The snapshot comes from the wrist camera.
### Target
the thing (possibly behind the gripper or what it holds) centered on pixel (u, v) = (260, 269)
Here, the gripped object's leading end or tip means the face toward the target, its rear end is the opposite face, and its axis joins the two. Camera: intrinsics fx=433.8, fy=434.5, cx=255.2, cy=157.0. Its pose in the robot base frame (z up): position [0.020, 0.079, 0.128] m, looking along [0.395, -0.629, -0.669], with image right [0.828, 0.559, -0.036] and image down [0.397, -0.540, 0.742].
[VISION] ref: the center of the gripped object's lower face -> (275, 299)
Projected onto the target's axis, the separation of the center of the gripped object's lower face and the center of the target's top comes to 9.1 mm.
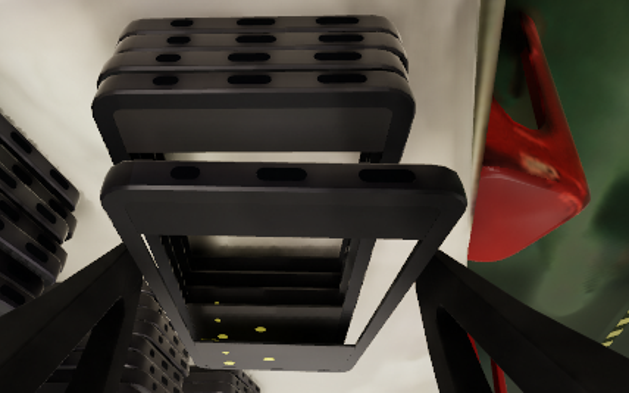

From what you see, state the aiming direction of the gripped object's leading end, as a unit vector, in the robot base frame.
[-0.05, 0.07, -1.00]
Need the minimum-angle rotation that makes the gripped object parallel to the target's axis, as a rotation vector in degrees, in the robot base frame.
[-4, -3, 0]
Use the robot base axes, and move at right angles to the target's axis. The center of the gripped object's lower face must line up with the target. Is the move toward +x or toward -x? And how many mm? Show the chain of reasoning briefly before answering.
Move to the right ≈ -5.3 mm, along [0.82, 0.57, 0.00]
Move further from the camera ≈ -4.5 mm, along [0.57, -0.82, 0.00]
x: -5.3 × 0.82 + -4.5 × 0.57 = -6.9 mm
=> -x, 6.9 mm
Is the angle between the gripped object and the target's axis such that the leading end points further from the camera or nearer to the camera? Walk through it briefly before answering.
If it were straight, the gripped object would be seen about 66° from end-on
It's seen about 71° from end-on
Its rear end leans 71 - 66 = 5° further from the camera, so its leading end points nearer to the camera
=> nearer
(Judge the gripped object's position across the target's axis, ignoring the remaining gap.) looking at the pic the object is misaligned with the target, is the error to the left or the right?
to the right
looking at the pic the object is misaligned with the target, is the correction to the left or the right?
to the left
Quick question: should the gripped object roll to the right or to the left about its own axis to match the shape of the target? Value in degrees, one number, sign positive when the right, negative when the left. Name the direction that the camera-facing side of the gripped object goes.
-1
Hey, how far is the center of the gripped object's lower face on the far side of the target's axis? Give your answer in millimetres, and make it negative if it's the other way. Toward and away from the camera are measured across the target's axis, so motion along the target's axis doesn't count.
4.5
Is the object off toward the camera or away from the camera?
away from the camera
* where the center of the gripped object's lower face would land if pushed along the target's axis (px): (275, 275)
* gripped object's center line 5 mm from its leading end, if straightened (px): (275, 313)
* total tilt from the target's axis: 5°
